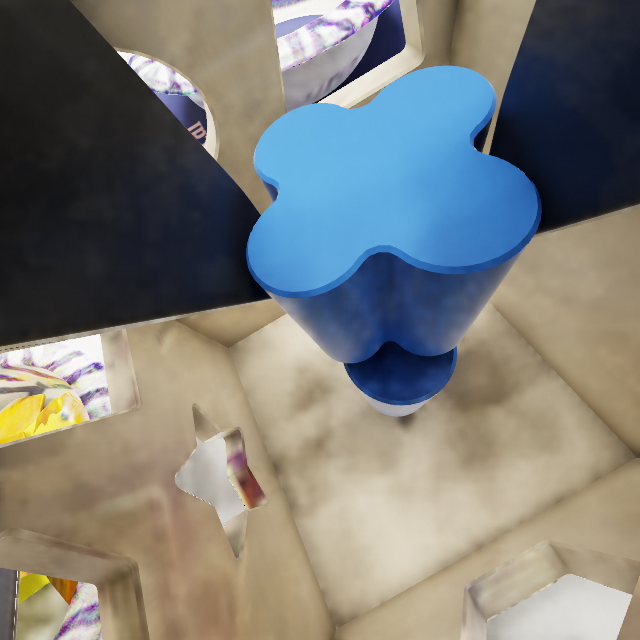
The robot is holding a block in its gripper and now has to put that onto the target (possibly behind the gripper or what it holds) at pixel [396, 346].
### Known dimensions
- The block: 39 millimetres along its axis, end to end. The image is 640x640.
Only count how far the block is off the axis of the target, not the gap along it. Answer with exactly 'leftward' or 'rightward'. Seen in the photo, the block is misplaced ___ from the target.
leftward

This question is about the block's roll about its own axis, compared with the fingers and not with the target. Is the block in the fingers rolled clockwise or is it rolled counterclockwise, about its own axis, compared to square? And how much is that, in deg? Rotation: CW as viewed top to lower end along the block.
Clockwise, 3 degrees

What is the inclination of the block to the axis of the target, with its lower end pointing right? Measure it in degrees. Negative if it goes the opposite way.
1

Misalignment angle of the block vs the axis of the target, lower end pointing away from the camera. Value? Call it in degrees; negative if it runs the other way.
1

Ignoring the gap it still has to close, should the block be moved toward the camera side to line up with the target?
Yes

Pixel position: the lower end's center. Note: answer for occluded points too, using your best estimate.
[382, 292]

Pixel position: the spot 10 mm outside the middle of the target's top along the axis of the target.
[397, 333]

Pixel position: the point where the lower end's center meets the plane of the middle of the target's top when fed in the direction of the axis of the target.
[383, 298]
